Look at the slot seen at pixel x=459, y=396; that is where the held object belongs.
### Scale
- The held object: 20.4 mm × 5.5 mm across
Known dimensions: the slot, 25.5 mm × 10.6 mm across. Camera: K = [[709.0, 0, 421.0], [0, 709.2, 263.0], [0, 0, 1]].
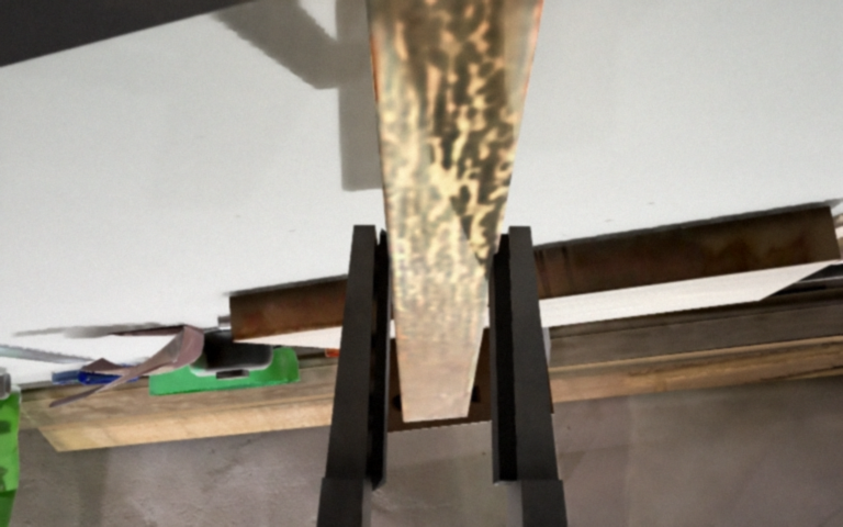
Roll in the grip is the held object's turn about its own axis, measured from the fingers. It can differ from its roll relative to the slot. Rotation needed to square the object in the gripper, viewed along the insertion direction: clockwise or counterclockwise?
Clockwise
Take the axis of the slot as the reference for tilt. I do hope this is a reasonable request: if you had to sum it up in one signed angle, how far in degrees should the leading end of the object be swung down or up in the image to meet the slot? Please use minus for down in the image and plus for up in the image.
+19°
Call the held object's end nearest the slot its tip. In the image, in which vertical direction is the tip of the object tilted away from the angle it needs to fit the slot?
Down
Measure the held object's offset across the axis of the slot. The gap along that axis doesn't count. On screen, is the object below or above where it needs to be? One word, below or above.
below
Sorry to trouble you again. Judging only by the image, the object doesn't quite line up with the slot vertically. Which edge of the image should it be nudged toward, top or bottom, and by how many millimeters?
Top, 1.8 mm
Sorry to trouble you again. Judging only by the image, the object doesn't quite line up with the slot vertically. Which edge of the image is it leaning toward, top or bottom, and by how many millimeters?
Bottom, 1.8 mm
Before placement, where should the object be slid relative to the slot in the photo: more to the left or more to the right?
It should be slid more to the right.
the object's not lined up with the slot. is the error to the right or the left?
to the left
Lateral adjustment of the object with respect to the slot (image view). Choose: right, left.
Right
